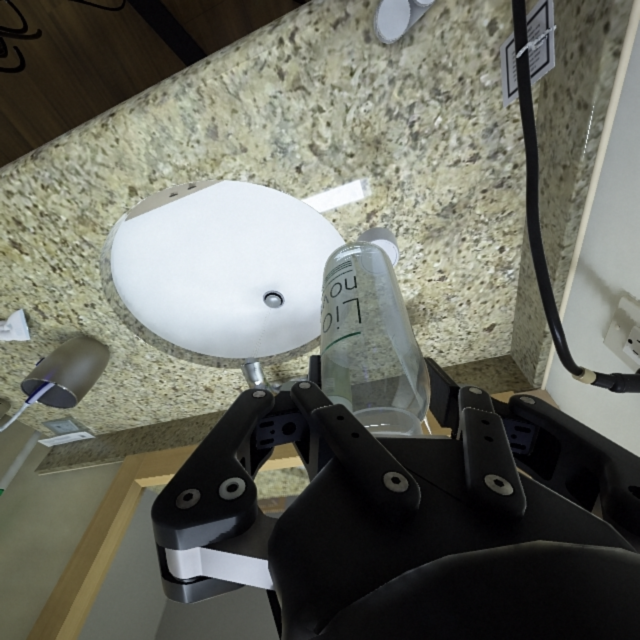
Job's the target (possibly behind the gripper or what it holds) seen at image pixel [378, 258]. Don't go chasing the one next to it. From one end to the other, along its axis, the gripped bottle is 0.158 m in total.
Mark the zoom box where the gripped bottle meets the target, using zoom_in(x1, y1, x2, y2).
zoom_in(280, 180, 490, 390)
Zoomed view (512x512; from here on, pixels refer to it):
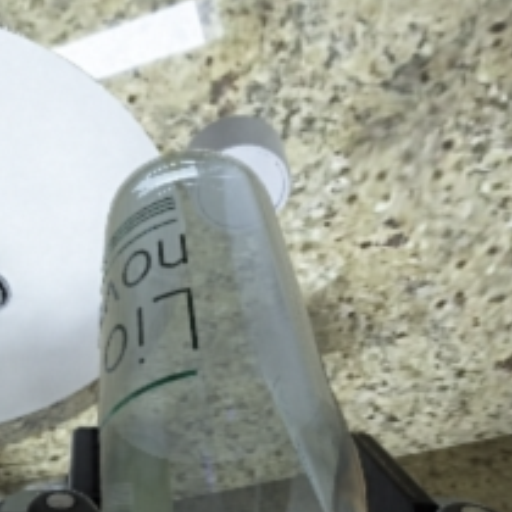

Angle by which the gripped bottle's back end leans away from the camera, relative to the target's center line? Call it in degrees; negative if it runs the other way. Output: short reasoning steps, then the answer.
If it were straight, the gripped bottle would be seen about 30° from end-on
It's seen about 36° from end-on
Its back end leans 36 - 30 = 6° away from the camera, so its leading end points towards the camera
=> +6

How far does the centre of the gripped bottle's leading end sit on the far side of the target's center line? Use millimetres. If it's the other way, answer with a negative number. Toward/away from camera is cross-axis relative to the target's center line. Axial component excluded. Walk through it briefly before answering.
Leading end at (188, 219), target at (241, 190)
Gap along the axis ≈ 4.9 mm
Pushed straight on, it lands at (186, 212)
Its miss has a component of 7.2 px away from the camera
Scale that way ≈ 2.6 px/mm
Offset = 7.2 / 2.6 = 2.8 mm
=> +2.8

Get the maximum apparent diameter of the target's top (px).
102 px

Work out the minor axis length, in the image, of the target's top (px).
85 px

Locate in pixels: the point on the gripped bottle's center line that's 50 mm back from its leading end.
(201, 320)

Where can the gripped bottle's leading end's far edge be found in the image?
(203, 278)

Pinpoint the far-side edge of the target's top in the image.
(249, 231)

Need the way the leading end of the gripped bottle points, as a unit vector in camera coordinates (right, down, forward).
[0.02, -0.71, 0.71]

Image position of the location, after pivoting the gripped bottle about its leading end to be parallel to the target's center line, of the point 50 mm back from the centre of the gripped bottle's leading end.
(202, 308)

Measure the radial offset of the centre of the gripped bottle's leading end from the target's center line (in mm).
19.4 mm
